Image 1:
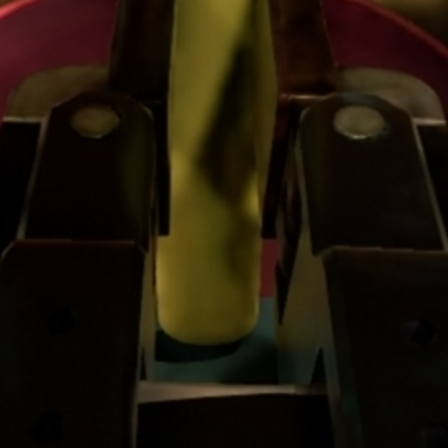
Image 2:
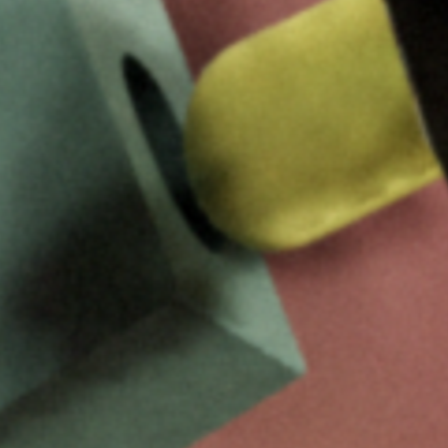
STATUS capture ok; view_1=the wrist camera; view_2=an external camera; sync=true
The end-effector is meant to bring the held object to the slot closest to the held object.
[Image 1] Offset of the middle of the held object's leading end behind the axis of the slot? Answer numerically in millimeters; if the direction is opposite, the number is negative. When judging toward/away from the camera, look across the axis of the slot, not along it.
0
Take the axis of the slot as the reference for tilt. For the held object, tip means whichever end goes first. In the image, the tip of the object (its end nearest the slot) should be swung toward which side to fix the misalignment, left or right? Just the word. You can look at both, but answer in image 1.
right
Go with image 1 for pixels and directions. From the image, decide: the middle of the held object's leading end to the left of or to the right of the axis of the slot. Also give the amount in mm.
Right, 4 mm
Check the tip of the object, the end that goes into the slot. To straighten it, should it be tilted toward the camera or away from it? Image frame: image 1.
Away from it
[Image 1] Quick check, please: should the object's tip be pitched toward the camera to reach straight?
No
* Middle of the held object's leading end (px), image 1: (207, 340)
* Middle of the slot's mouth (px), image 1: (190, 343)
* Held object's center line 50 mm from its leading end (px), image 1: (211, 143)
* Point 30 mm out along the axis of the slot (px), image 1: (173, 244)
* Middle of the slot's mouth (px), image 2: (172, 153)
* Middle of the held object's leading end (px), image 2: (191, 181)
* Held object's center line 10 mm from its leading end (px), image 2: (290, 134)
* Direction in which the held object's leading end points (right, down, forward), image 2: [-0.84, 0.40, 0.37]
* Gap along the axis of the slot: 1 mm
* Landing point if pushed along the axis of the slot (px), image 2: (185, 185)
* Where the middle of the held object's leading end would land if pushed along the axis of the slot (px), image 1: (207, 342)
